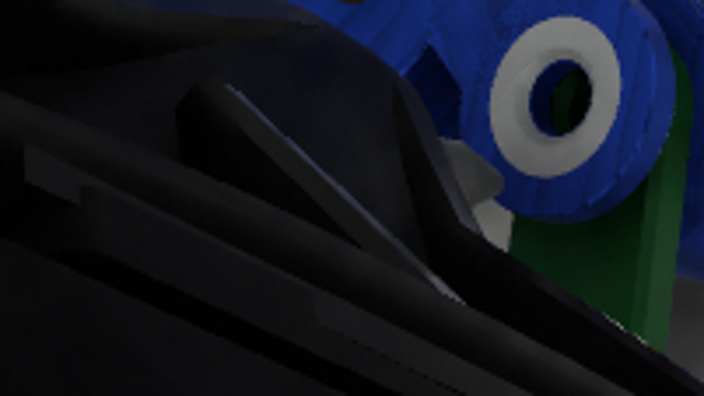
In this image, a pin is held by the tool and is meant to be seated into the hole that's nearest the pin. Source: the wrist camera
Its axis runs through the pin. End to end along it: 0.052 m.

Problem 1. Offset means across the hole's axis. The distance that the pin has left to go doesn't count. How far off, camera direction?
2 mm too close to the camera.
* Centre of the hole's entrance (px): (554, 96)
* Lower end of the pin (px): (494, 183)
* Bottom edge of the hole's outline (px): (540, 138)
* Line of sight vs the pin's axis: 37°
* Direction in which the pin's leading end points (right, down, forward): [0.51, 0.19, 0.84]
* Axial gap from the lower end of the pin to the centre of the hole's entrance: 0.8 cm
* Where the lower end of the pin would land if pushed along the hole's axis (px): (543, 197)
